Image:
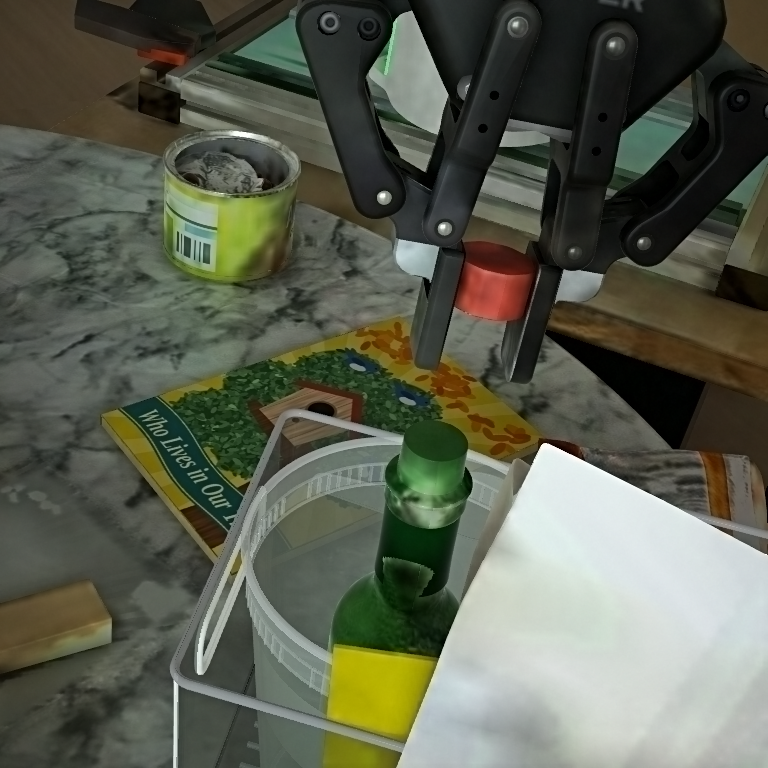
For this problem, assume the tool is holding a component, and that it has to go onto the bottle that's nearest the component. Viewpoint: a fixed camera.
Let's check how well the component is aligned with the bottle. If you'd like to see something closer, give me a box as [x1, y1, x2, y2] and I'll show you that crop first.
[290, 250, 600, 560]
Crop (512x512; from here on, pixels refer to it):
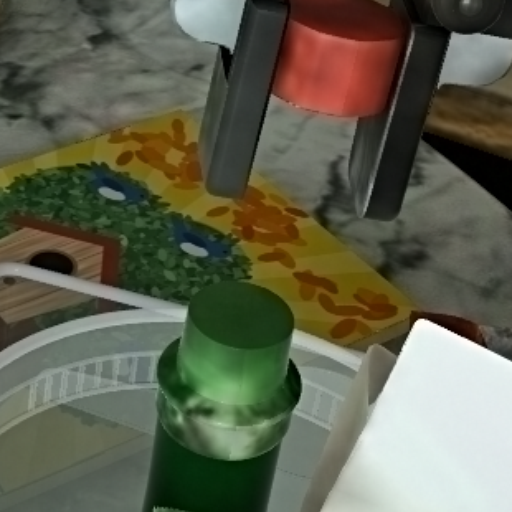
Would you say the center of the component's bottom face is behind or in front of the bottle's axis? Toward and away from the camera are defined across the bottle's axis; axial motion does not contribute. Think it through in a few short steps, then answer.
Lower end at (321, 87), bottle at (241, 314)
Gap along the axis ≈ 51.8 mm
Pushed straight on, it lands at (276, 316)
Its miss has a component of 4.7 px away from the viewer
Scale that way ≈ 3.32 px/mm
Offset = 4.7 / 3.32 = 1.4 mm
=> behind
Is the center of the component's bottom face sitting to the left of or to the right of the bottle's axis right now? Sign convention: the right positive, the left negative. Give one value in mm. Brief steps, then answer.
Lower end at (321, 87), bottle at (241, 314)
Gap along the axis ≈ 51.8 mm
Pushed straight on, it lands at (276, 316)
Its miss has a component of 34.8 px to the right
Scale that way ≈ 5.32 px/mm
Offset = 34.8 / 5.32 = 6.5 mm
=> 6.5
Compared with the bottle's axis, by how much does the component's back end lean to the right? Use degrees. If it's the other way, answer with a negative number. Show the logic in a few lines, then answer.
Lower end at (321, 87)
10 mm back along its center line: (335, 35)
If it were straight, that would be at (331, 38)
The difference has a component of 3.6 px to the right
At about 5.85 px/mm, that's 3.6 / 5.85 = 0.6 mm
Its back end leans asin(0.6 / 10) = 3° that way, so its lower end points to the left
=> 3
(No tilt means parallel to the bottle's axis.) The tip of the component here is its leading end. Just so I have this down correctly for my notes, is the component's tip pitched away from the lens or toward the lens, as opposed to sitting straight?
Toward
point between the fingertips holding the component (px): (294, 186)
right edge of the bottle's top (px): (295, 324)
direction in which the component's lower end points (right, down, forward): [-0.20, 0.87, 0.46]
